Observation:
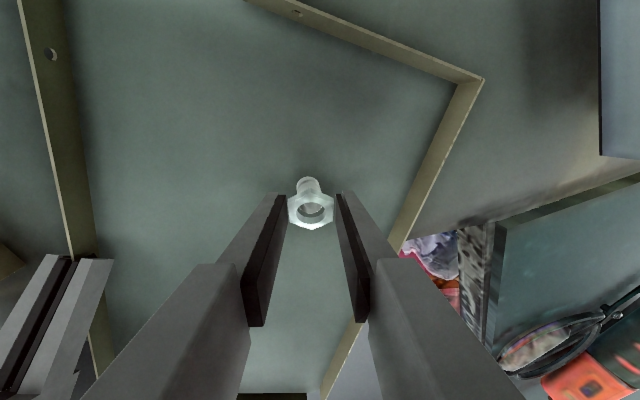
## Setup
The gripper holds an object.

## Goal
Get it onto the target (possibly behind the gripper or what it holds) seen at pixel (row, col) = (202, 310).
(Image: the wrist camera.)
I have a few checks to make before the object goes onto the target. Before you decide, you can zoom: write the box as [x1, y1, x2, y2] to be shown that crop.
[280, 160, 380, 260]
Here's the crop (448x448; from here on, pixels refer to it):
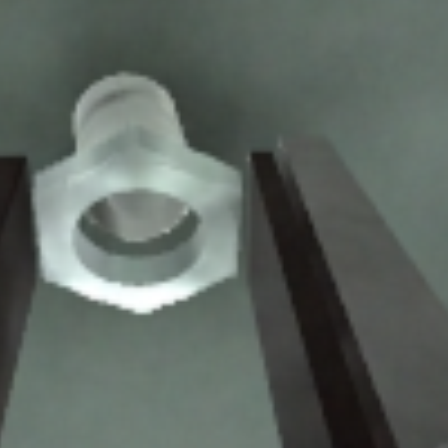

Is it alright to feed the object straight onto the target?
No. Swing the object's tail end 6 degrees right and 15 degrees toward the camera, pivoting on its leading end. Move the object 1 mm toward the camera. Then slide it straight on.

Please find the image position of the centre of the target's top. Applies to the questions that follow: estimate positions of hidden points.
(137, 190)

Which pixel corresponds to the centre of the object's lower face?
(138, 212)

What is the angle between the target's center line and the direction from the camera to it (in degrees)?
25 degrees

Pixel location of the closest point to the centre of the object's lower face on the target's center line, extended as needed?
(139, 205)

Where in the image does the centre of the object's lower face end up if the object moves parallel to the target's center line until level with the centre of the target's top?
(136, 196)

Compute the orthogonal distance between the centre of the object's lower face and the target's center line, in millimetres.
1 mm
